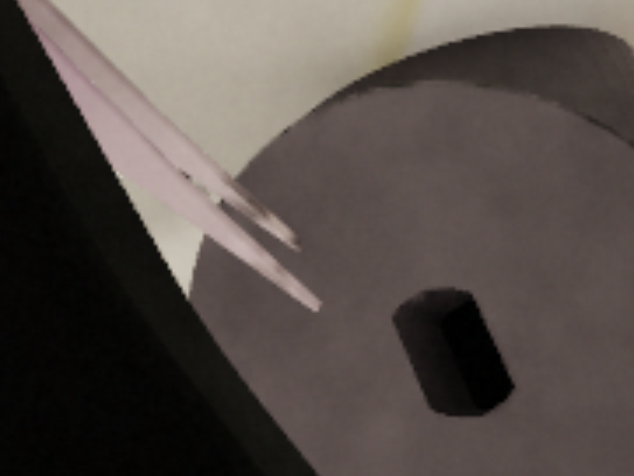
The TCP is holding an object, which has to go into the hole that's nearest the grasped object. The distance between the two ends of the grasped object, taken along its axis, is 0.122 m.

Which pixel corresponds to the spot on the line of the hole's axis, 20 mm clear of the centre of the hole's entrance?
(389, 347)

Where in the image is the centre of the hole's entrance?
(451, 352)

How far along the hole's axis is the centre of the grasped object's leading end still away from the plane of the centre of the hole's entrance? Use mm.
Can't tell exactly when looking along the axis: probably 7 to 21 mm. A side view would help.

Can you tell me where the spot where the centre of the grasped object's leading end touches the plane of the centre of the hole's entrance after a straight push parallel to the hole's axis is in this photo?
(362, 285)

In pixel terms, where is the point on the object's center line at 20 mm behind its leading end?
(165, 161)

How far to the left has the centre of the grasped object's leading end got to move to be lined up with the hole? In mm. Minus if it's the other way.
-6.1

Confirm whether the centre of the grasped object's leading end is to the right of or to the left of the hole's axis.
left

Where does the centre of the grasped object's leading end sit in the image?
(306, 274)

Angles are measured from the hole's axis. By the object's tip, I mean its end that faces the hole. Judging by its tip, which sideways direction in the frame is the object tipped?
Right

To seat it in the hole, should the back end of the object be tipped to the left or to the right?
right

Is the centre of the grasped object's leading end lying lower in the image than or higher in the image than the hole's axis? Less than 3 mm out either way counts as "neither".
higher

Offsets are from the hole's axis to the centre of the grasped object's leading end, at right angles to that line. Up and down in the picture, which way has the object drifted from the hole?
Up

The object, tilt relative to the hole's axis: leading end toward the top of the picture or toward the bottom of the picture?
down

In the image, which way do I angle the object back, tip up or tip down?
Tip up
